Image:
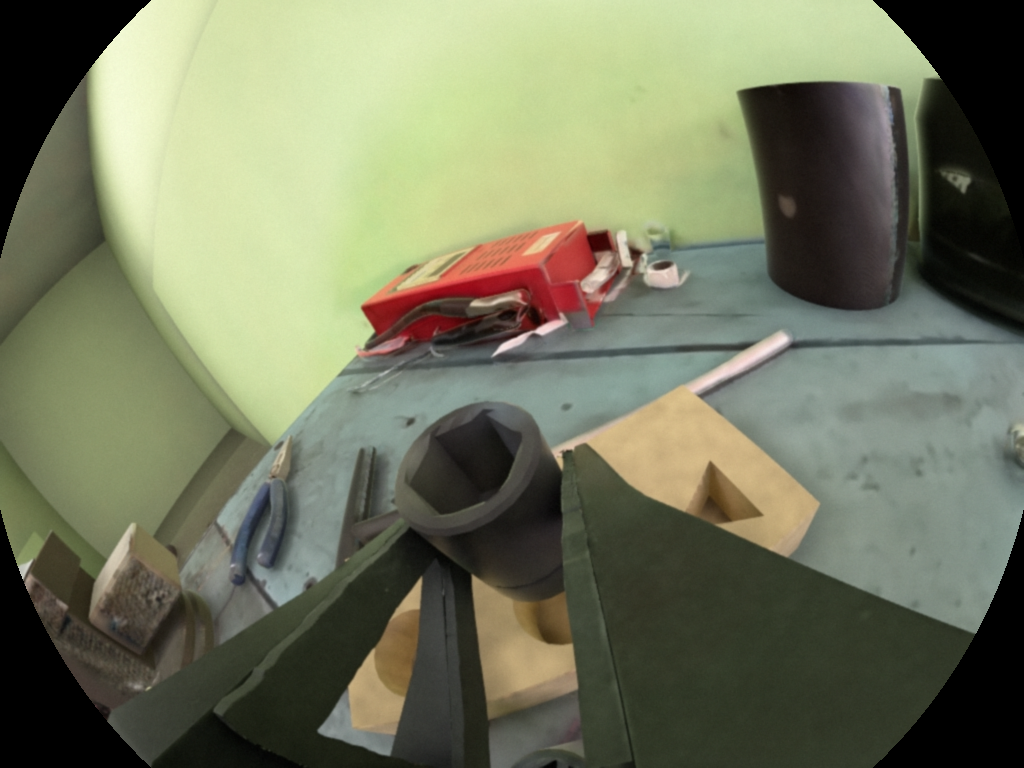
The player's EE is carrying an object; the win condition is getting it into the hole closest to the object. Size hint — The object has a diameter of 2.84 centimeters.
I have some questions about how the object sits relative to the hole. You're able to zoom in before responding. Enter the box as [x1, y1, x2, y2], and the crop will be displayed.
[400, 400, 720, 720]
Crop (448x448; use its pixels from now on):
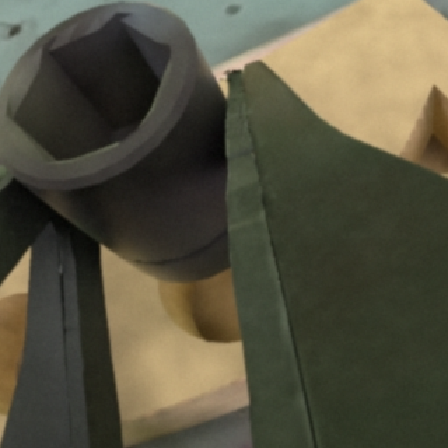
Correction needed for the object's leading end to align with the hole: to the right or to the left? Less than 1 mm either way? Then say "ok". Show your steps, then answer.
Leading end at (191, 207), hole at (229, 270)
Gap along the axis ≈ 29.5 mm
Pushed straight in, it lands at (235, 261)
Its miss has a component of 6.8 px to the right
Scale that way ≈ 4.48 px/mm
Offset = 6.8 / 4.48 = 1.5 mm
=> Left
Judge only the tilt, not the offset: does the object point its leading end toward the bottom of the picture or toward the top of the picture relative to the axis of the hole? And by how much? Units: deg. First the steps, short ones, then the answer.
Leading end at (191, 207)
30 mm back along its center line: (113, 118)
If it were straight, that would be at (115, 110)
The difference has a component of 7.3 px toward the bottom of the picture
At about 5.88 px/mm, that's 7.3 / 5.88 = 1.2 mm
Its rear end leans asin(1.2 / 30) = 2° that way, so its leading end points toward the top of the picture
=> Up, 2°
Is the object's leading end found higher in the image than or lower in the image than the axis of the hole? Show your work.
Leading end at (191, 207), hole at (229, 270)
Gap along the axis ≈ 29.5 mm
Pushed straight in, it lands at (235, 261)
Its miss has a component of 7.2 px toward the top of the picture
Scale that way ≈ 4.06 px/mm
Offset = 7.2 / 4.06 = 1.8 mm
=> Higher
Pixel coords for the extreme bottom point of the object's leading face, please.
(195, 284)
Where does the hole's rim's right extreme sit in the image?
(306, 254)
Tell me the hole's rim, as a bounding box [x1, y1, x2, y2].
[157, 203, 306, 343]
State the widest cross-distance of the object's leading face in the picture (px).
163 px
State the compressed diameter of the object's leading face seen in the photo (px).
137 px
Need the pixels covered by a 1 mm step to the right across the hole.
4.5
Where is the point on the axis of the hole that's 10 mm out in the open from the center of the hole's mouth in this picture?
(216, 255)
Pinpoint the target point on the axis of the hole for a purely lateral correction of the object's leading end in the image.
(183, 218)
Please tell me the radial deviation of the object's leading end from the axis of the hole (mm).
2.3 mm
